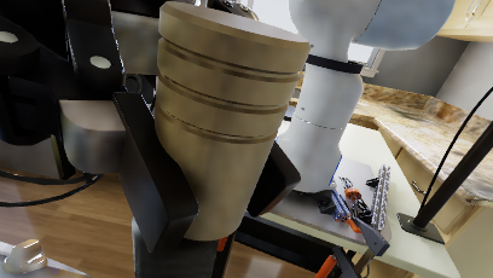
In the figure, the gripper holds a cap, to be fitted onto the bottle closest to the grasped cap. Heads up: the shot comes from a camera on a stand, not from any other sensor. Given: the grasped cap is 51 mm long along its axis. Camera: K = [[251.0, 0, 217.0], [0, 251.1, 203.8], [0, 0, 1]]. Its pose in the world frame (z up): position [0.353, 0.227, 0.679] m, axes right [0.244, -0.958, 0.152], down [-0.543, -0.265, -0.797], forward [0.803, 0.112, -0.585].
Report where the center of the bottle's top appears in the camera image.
[178, 221]
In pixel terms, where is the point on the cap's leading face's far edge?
[200, 179]
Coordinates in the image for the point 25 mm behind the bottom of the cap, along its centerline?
[213, 138]
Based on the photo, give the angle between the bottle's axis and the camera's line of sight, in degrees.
49
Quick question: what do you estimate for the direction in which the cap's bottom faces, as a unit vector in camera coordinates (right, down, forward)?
[-0.21, 0.74, 0.64]
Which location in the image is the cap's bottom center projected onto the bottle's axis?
[179, 211]
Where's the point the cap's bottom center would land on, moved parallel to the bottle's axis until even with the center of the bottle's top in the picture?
[197, 215]
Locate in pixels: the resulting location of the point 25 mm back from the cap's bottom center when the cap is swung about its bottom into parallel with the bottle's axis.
[208, 133]
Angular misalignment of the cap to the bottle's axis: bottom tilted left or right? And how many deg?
3° left
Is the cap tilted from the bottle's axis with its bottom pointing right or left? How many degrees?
3° left
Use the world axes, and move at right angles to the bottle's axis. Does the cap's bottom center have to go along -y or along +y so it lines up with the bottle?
+y
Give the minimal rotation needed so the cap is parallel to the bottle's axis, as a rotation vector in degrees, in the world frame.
[-4, 4, 0]
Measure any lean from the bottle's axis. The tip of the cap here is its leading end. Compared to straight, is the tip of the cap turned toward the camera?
No
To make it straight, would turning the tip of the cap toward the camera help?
Yes
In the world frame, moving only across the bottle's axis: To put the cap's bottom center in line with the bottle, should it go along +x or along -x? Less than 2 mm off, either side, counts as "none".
-x
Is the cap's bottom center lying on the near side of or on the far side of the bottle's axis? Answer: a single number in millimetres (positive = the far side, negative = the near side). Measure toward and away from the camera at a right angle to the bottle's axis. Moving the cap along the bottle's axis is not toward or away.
3.9
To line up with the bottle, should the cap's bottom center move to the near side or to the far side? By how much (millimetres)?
3.9 mm to the near side
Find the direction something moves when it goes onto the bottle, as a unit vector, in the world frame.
[0.00, 0.00, -1.00]
